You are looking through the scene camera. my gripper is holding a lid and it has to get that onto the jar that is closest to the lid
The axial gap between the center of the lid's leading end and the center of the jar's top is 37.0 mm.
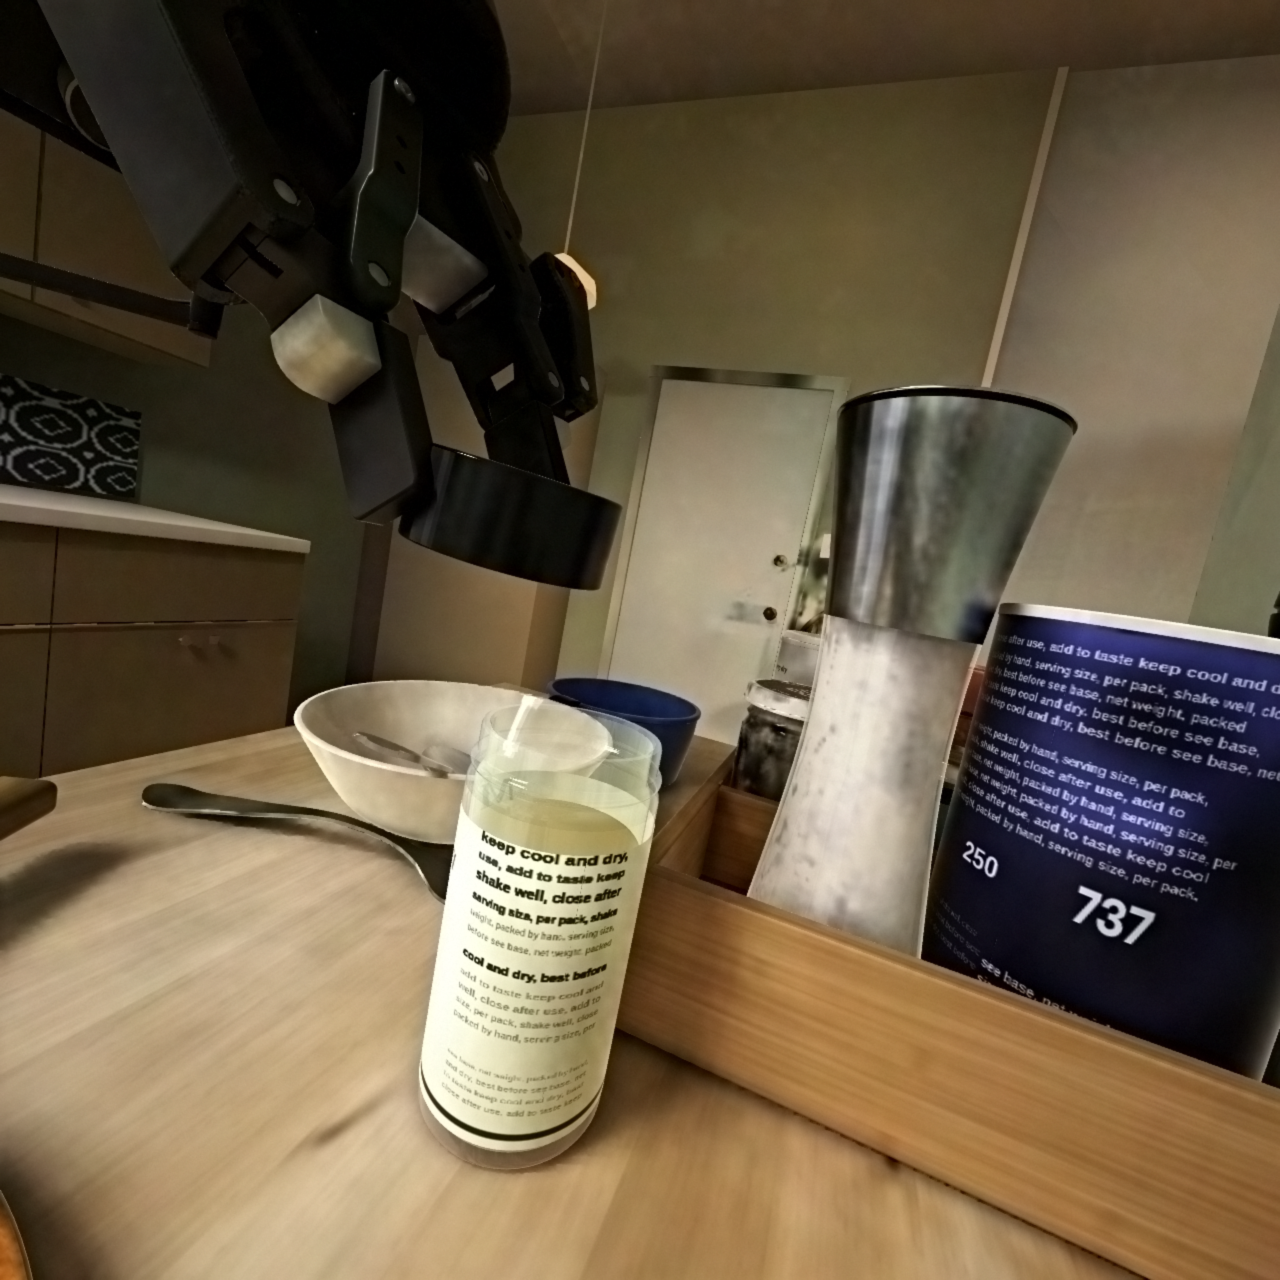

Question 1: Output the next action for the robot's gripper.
Swing the lid's back end 6 deg left and 5 deg away from the camera, pivoting on its lower end. Move the lid 23 mm right and 9 mm toward the camera. Then slide it straight on.
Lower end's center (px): (504, 559)
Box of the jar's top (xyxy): [482, 703, 662, 762]
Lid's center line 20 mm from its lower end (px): (525, 478)
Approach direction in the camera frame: [-0.18, 0.98, 0.11]
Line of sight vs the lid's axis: 83 deg
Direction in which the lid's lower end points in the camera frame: [-0.30, 0.94, 0.18]
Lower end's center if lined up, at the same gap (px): (601, 578)
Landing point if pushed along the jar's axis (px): (480, 706)
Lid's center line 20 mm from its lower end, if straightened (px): (517, 477)
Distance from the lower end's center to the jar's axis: 25 mm
